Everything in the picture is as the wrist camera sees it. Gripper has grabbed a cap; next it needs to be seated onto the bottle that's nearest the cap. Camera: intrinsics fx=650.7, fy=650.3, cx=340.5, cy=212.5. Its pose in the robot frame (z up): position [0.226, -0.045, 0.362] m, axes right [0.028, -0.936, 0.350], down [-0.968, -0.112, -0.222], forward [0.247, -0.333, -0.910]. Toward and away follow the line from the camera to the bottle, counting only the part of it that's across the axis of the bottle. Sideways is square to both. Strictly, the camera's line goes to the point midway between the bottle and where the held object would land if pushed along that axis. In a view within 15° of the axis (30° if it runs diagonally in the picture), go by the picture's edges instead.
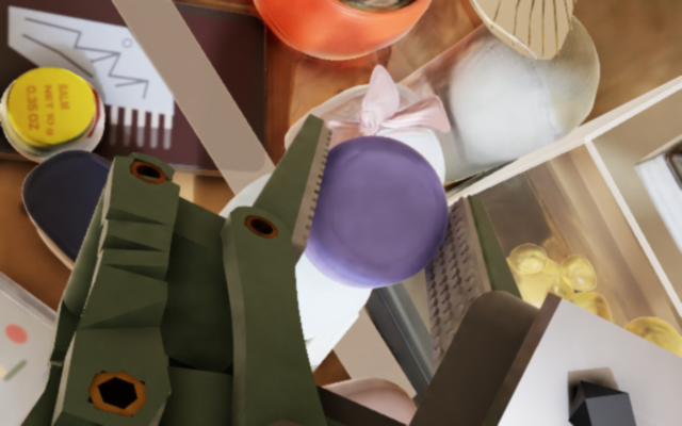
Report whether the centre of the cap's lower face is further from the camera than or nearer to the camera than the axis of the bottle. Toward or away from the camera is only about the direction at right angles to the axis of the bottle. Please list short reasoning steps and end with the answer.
Leading end at (363, 216), bottle at (340, 228)
Gap along the axis ≈ 28.8 mm
Pushed straight on, it lands at (330, 235)
Its miss has a component of 11.8 px nearer to the camera
Scale that way ≈ 2.75 px/mm
Offset = 11.8 / 2.75 = 4.3 mm
Final answer: nearer
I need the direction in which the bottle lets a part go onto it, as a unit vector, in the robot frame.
[0.00, 0.00, -1.00]
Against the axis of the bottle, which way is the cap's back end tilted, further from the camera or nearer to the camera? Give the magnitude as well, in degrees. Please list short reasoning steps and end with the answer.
If it were straight, the cap would be seen about 26° from end-on
It's seen about 19° from end-on
Its back end leans 26 - 19 = 7° nearer to the camera, so its leading end points further from the camera
Final answer: nearer, 7°
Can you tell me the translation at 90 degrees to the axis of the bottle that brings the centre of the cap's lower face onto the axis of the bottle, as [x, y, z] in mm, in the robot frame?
[2.7, -3.4, 0.0]
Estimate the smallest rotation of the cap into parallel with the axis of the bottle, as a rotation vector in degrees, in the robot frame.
[6, 4, 0]
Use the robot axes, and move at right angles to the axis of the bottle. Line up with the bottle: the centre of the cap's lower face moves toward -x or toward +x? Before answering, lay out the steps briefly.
Move toward the bottom of the picture ≈ -0.3 mm, along [-0.83, -0.55, 0.00]
Move further from the camera ≈ 4.3 mm, along [0.55, -0.83, 0.00]
x: -0.3 × -0.83 + 4.3 × 0.55 = 2.6 mm
Final answer: +x
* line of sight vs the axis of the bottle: 24°
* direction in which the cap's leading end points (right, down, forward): [-0.25, 0.17, 0.95]
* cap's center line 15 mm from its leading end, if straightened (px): (384, 204)
